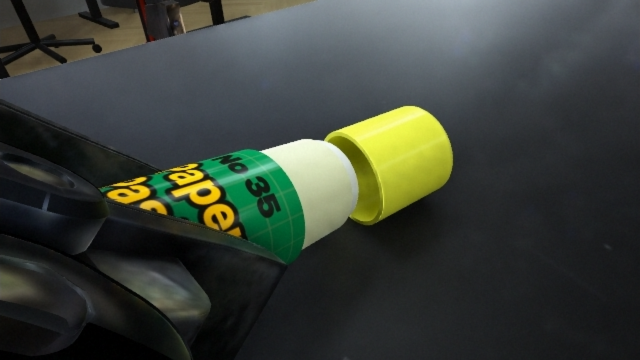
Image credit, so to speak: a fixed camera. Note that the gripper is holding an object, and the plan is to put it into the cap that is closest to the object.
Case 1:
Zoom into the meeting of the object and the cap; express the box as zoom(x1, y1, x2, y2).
zoom(170, 30, 490, 350)
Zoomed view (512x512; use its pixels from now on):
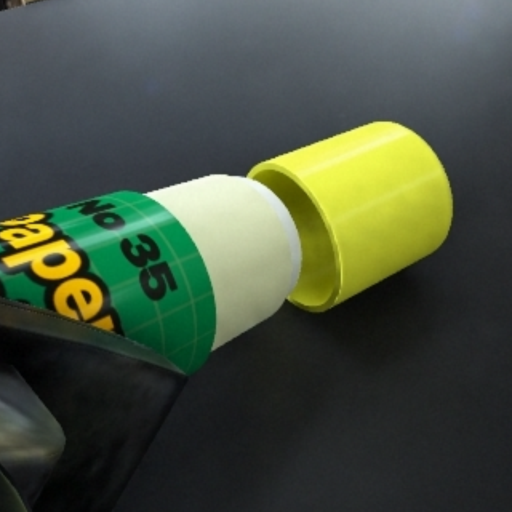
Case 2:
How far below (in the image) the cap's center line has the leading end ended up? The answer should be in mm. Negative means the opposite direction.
-2
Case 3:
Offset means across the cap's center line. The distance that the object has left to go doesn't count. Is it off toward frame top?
Yes
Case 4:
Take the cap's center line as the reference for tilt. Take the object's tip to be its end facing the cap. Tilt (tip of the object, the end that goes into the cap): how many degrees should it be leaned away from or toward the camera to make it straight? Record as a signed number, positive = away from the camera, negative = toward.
-20°
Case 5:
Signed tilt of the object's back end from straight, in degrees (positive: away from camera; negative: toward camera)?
-20°
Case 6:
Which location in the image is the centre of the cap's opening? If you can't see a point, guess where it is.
(286, 239)
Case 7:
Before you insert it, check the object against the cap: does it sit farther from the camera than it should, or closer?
Closer
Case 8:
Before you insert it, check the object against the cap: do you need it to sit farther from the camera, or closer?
Farther
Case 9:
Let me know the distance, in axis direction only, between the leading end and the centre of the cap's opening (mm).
9 mm
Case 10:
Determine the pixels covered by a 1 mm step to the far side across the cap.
2.6
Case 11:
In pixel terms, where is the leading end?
(247, 242)
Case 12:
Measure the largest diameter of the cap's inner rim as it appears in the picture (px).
145 px
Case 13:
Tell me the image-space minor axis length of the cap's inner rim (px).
72 px
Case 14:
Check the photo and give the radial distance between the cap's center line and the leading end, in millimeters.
3 mm
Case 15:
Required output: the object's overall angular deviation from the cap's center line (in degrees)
20°
